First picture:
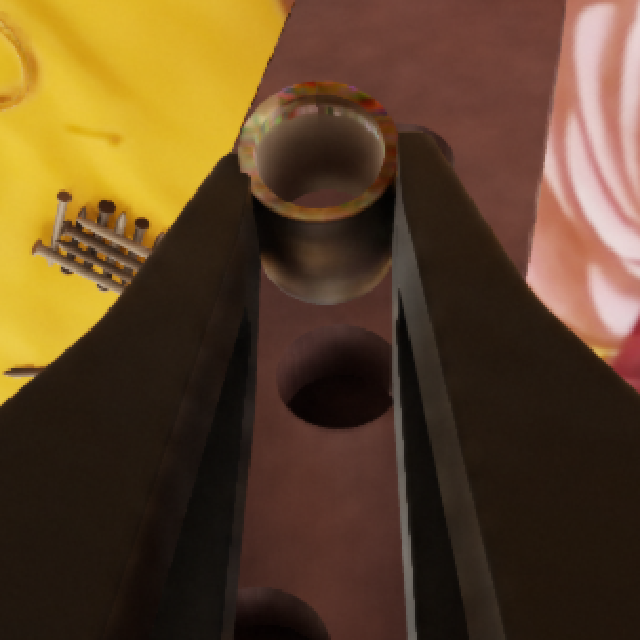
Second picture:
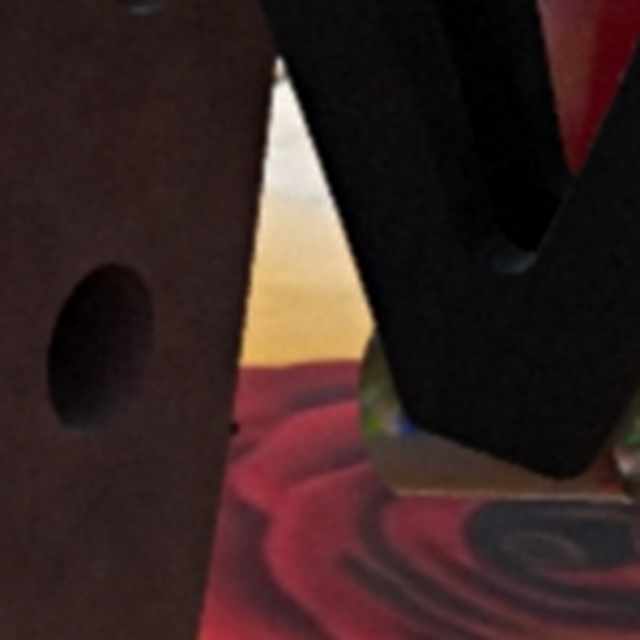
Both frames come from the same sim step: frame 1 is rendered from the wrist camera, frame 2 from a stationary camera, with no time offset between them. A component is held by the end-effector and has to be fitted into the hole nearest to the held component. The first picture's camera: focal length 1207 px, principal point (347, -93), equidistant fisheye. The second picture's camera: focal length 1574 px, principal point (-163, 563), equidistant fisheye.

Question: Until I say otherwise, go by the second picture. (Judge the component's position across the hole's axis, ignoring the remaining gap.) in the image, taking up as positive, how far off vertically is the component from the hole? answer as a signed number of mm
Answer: +2.6 mm
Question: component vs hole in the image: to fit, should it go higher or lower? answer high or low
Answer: low
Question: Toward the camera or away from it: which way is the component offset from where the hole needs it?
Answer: Toward
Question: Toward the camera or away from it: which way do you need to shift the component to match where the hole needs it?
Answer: Away
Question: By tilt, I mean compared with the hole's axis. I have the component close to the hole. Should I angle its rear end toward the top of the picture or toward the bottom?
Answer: Bottom
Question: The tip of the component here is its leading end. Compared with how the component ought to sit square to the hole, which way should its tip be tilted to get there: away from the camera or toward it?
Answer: Toward it
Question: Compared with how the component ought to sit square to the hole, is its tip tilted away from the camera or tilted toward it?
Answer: Away from the camera
